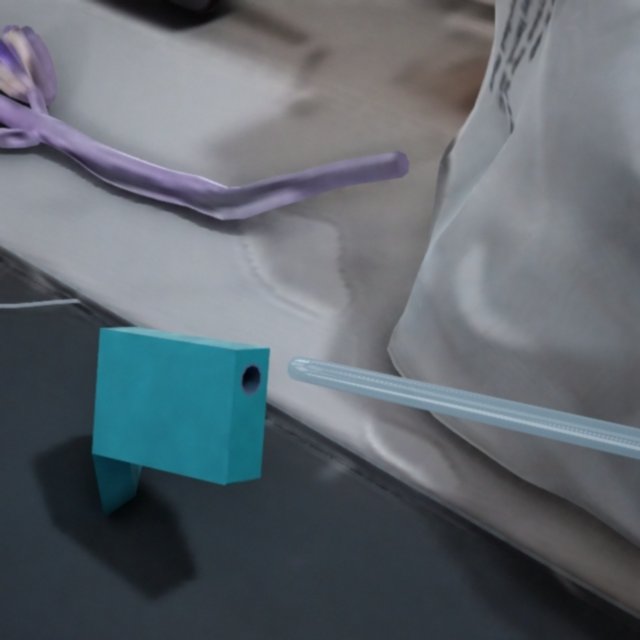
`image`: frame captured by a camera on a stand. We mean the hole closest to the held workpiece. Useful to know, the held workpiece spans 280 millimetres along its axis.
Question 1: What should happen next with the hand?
Tilt the held workpiece's tail end 2° up in the image and 2° away from the camera, pivoting on its leading end. Shift the held workpiece 5.5 mm down in the image and 2.2 mm away from the camera. Then slide it straight in.
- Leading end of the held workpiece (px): (290, 366)
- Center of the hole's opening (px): (251, 379)
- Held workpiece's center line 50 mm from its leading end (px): (440, 399)
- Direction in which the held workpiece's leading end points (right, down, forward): [-0.77, -0.15, 0.62]
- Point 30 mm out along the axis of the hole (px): (337, 394)
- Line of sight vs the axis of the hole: 52°
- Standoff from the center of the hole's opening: 14.3 mm
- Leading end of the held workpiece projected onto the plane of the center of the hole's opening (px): (249, 359)
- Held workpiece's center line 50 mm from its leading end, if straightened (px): (446, 391)
